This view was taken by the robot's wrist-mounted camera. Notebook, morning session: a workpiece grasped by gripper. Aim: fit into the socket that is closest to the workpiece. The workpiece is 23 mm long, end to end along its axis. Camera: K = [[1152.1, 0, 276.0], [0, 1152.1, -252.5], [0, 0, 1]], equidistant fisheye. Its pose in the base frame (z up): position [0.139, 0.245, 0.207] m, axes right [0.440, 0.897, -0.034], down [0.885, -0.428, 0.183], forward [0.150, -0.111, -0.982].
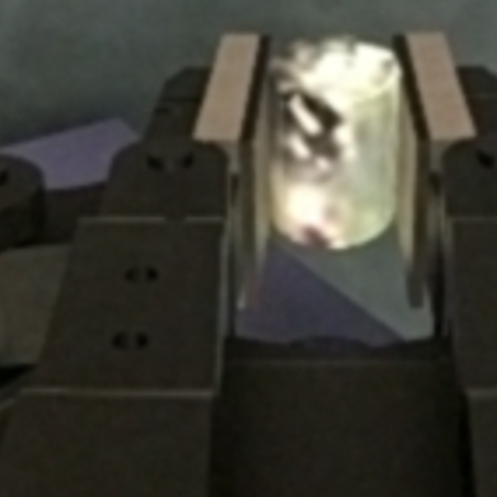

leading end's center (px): x=332, y=209
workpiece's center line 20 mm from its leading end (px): x=334, y=86
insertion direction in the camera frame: [-0.06, 0.98, 0.19]
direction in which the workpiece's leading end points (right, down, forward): [0.01, 0.96, 0.27]
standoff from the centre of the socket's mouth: 30.6 mm
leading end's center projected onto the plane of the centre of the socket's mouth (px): x=315, y=375
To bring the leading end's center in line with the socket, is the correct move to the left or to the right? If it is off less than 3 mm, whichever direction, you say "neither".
neither
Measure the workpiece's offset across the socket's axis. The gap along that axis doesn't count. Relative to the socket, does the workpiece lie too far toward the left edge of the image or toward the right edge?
It lies too far toward the left edge.
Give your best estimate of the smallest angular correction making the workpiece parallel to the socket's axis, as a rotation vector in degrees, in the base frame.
[-3, -5, -4]
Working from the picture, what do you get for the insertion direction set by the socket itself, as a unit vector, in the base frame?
[0.87, -0.49, 0.00]
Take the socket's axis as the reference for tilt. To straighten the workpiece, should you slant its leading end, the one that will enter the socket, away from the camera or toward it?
toward
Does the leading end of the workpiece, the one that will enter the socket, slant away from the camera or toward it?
away
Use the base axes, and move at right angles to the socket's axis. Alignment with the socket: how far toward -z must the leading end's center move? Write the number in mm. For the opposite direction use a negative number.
0.8
